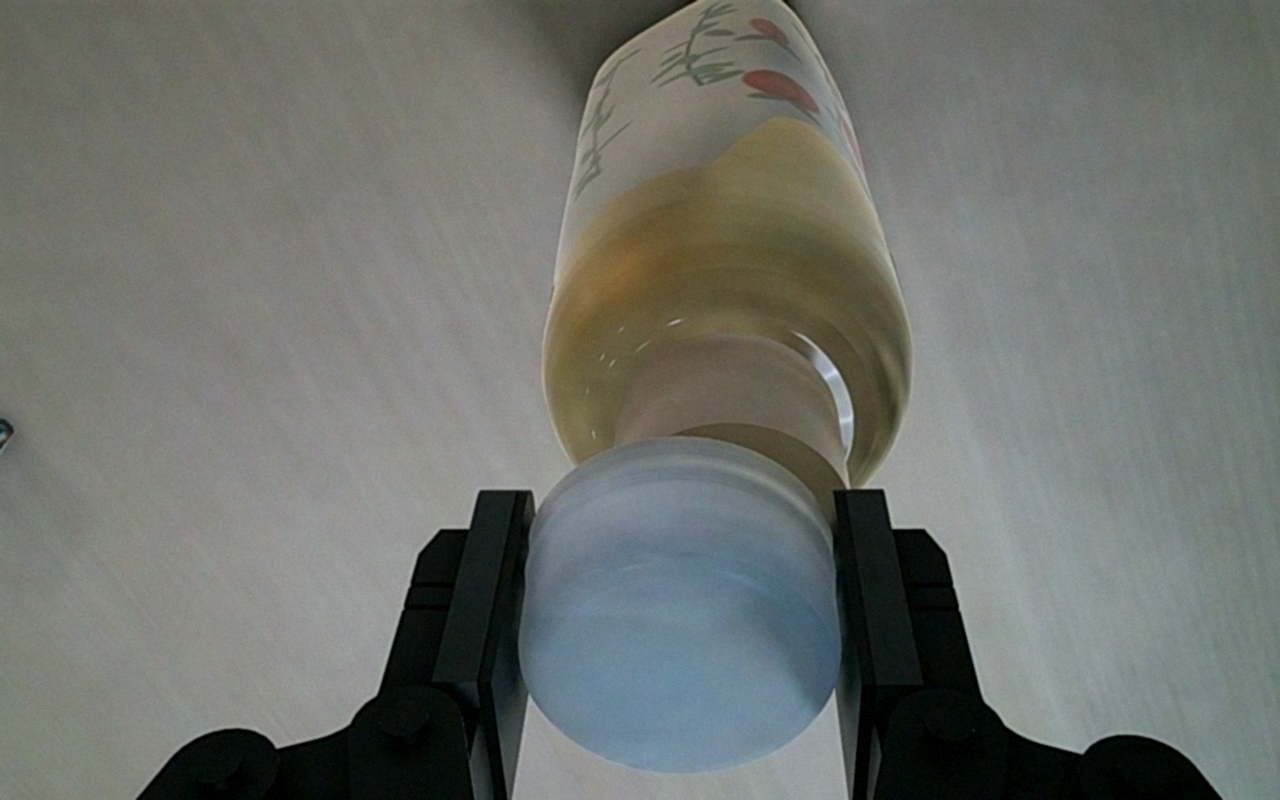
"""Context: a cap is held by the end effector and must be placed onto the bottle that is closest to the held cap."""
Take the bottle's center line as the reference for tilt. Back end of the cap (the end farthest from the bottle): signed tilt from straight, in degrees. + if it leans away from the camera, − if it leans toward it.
3°
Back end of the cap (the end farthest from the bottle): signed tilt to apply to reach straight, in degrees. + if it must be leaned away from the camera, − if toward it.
-3°
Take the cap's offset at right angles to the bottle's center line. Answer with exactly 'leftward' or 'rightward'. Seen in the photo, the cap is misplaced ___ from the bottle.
leftward
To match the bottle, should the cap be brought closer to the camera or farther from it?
Farther
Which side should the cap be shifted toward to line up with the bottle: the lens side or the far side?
the far side
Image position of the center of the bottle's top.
(728, 528)
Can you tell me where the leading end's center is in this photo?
(680, 560)
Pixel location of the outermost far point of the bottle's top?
(727, 625)
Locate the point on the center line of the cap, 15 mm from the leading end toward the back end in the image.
(679, 639)
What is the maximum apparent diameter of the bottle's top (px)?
250
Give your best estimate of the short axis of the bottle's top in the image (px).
201
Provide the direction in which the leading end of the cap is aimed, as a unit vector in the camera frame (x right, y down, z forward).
[0.03, -0.56, 0.83]
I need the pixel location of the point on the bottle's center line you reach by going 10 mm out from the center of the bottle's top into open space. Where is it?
(729, 572)
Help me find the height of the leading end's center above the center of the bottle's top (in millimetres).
10.2
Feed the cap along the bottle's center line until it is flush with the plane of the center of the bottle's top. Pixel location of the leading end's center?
(681, 515)
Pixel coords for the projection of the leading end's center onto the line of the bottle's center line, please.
(729, 573)
